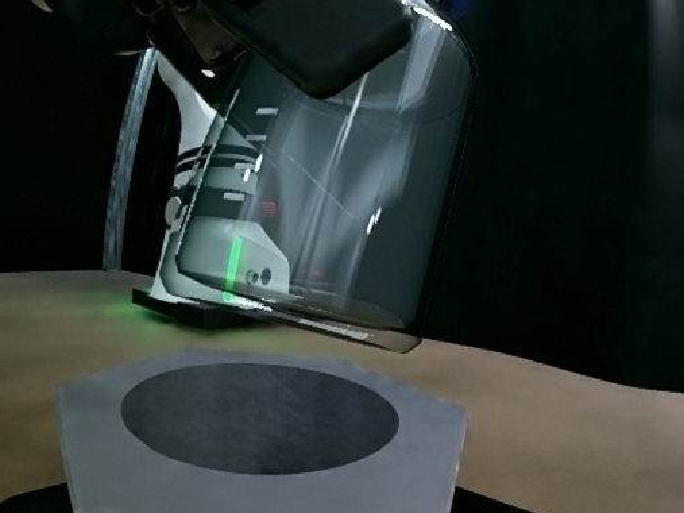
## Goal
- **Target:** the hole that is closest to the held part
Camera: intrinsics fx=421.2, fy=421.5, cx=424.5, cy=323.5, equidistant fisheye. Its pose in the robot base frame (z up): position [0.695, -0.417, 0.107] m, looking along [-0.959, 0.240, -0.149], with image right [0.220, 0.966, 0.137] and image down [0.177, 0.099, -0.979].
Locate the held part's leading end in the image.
(286, 324)

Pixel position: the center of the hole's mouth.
(260, 402)

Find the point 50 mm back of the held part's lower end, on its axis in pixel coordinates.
(351, 109)

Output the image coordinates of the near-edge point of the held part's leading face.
(295, 328)

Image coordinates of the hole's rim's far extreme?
(264, 363)

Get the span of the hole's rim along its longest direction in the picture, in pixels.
279 px

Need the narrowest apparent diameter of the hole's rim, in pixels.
111 px

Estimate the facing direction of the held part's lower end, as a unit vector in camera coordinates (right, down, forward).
[-0.23, 0.97, -0.08]

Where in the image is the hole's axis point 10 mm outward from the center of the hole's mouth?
(262, 356)

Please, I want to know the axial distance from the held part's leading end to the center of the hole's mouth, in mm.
16.3 mm

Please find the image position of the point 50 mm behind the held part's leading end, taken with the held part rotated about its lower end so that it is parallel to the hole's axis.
(320, 84)

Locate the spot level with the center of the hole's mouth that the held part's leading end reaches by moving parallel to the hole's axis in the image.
(281, 400)

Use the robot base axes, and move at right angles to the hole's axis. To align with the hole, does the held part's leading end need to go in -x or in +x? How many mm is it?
+x, 2.4 mm

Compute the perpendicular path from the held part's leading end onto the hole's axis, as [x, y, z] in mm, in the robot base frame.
[2.4, -4.2, 0.0]

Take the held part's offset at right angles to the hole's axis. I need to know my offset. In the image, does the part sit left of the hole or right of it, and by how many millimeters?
Right of it, 4.5 mm

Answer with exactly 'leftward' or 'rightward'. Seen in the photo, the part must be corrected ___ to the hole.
leftward

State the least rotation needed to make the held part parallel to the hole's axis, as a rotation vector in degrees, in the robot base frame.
[8, 11, 0]

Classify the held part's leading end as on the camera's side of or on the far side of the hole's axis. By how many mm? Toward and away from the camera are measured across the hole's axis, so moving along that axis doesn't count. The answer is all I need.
far side, 1.9 mm

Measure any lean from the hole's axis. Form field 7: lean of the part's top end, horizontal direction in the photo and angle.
Right, 10°

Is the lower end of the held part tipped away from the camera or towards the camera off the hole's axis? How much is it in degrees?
towards, 10°

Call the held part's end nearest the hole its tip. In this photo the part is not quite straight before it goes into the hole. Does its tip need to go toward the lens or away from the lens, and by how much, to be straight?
Away from the lens, 10°
